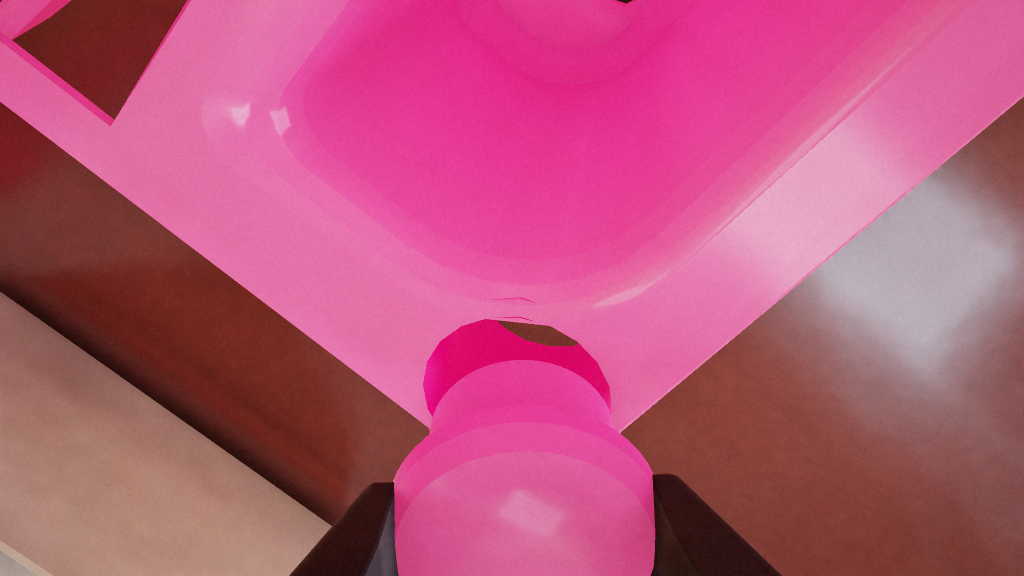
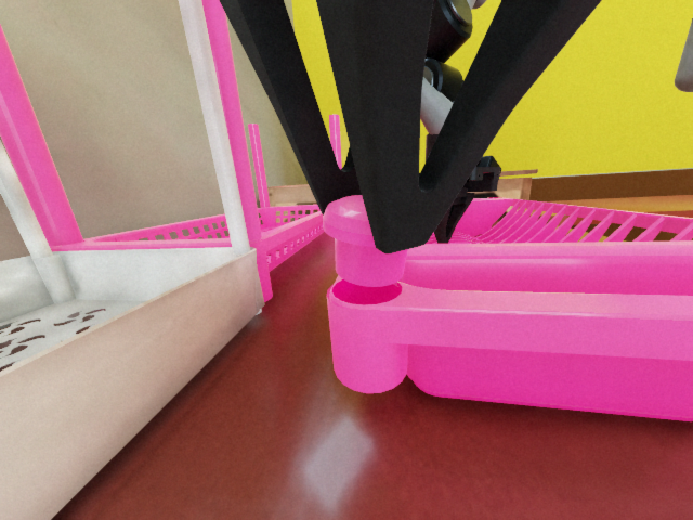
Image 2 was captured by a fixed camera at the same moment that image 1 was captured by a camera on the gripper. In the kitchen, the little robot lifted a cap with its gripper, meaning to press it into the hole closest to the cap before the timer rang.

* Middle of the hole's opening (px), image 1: (516, 396)
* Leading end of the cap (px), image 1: (521, 436)
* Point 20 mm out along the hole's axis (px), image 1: (484, 499)
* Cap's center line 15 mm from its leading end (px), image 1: (524, 522)
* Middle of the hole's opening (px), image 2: (366, 288)
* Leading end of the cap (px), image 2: (369, 268)
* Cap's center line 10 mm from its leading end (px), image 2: (371, 239)
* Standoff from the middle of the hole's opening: 7.8 mm
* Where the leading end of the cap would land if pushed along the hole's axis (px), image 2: (369, 290)
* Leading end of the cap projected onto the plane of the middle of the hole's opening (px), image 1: (532, 399)
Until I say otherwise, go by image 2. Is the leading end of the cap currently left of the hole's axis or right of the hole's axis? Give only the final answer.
Right
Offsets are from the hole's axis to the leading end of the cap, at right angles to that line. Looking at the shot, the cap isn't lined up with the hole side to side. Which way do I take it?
Left
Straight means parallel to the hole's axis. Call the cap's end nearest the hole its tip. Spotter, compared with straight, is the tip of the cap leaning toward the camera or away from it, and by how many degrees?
Away from the camera, 9°
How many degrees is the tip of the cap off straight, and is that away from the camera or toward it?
9°, away from the camera
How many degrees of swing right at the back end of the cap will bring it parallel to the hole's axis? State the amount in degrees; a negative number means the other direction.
-6
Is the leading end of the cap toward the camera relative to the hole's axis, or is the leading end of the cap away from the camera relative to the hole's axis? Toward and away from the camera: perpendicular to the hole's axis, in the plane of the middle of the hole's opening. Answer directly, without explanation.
Toward
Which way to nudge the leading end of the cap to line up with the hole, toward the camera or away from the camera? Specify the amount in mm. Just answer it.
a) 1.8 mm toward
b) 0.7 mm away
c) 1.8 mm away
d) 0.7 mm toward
c
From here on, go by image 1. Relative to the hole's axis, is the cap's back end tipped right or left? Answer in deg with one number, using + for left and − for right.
-11
